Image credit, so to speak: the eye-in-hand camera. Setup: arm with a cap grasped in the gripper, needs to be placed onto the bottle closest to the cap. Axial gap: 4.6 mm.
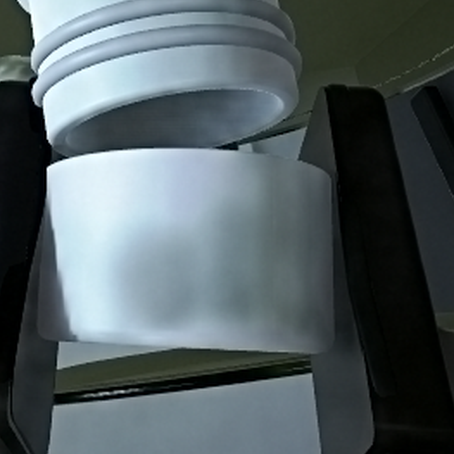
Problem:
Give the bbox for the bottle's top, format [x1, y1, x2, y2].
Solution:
[50, 82, 300, 164]
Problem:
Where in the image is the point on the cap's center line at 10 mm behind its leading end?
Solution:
(181,276)
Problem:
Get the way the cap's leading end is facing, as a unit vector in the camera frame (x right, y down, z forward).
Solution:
[0.05, -0.97, 0.25]
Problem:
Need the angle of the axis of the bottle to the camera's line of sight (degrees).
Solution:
75
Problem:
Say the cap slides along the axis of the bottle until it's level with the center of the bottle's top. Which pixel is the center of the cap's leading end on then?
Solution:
(174,139)
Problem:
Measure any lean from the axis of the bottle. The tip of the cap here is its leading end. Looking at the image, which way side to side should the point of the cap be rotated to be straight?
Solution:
Left
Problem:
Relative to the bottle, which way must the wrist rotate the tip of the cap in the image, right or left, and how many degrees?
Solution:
Left, 11 degrees
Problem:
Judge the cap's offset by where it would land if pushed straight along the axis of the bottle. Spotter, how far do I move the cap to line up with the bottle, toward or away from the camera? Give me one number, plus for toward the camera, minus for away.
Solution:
+4.3 mm
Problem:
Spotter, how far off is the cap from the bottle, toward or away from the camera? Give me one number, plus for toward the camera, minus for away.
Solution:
-4.3 mm
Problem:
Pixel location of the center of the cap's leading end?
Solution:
(182,181)
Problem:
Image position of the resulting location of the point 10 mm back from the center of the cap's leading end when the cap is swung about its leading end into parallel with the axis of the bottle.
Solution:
(199,275)
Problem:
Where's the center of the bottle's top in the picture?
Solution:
(172,129)
